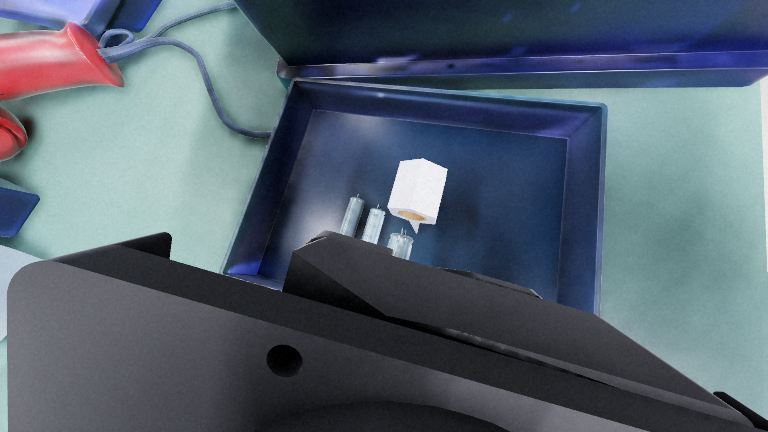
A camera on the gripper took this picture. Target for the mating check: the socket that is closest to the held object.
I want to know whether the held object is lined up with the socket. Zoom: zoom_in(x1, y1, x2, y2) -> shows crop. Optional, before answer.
zoom_in(360, 180, 460, 280)
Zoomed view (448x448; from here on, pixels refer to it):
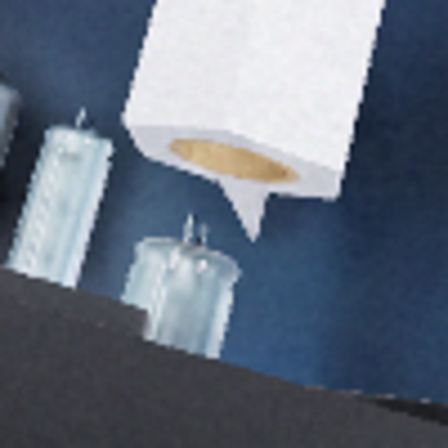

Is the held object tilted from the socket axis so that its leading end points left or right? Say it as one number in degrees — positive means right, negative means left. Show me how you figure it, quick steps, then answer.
Leading end at (198, 219)
10 mm back along its center line: (179, 293)
If it were straight, that would be at (179, 293)
The difference has a component of 0.2 px left
At about 7.81 px/mm, that's 0.2 / 7.81 = 0.0 mm
Its back end leans asin(0.0 / 10) = 0° that way
=> 0

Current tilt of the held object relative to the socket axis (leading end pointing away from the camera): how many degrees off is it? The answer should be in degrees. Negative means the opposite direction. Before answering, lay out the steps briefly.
If it were straight, the held object would be seen about 80° from end-on
It's seen about 81° from end-on
Its back end leans 81 - 80 = 1° away from the camera, so its leading end points toward the camera
=> -1

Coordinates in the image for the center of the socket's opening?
(232, 162)

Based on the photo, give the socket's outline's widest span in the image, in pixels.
112 px

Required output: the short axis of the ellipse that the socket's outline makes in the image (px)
25 px

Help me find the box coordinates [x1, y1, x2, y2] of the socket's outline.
[178, 143, 287, 180]

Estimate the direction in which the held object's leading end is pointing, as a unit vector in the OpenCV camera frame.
[0.27, -0.95, 0.18]

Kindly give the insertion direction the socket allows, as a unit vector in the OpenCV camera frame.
[0.27, -0.94, 0.20]

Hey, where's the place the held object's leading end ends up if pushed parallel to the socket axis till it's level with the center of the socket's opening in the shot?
(216, 151)

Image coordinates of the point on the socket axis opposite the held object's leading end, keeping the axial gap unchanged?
(215, 228)
